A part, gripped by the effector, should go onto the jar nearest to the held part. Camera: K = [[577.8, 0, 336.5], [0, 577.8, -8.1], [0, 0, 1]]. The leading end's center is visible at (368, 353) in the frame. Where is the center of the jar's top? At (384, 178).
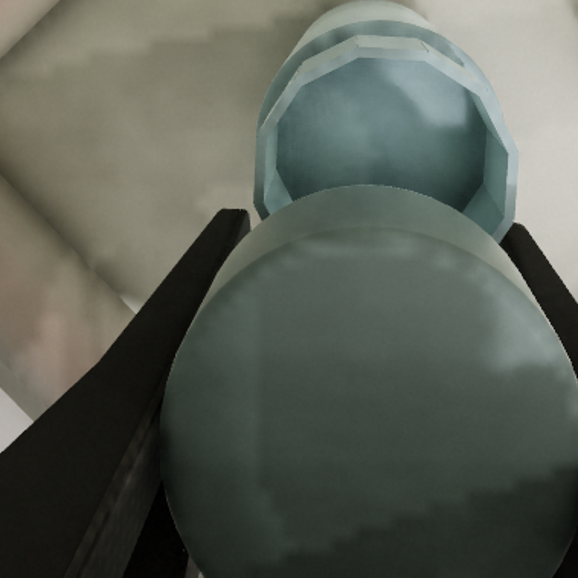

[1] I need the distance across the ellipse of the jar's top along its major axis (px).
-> 267
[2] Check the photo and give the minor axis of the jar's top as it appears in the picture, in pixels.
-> 258
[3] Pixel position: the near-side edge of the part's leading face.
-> (355, 181)
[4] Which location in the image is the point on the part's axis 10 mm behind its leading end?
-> (370, 410)
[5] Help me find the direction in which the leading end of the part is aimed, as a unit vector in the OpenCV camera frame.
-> [0.04, 0.02, 1.00]
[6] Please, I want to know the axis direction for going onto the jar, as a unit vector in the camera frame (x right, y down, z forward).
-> [0.03, -0.05, 1.00]
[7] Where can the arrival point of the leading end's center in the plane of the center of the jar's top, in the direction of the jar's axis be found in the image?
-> (367, 314)
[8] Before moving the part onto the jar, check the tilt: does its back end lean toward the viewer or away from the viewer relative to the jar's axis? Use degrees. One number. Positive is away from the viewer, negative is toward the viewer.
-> -4
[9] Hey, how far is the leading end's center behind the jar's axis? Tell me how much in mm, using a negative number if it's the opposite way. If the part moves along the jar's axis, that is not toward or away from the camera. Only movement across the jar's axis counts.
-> 18.7
